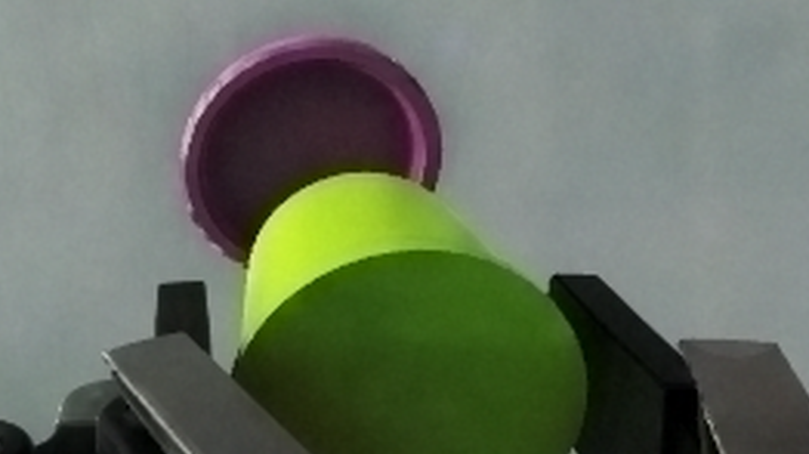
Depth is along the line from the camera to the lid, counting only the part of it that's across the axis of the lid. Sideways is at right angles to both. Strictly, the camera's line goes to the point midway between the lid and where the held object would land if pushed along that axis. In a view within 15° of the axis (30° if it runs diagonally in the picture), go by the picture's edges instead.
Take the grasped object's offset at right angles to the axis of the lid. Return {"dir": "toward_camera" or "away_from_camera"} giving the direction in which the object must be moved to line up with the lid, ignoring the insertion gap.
{"dir": "toward_camera"}
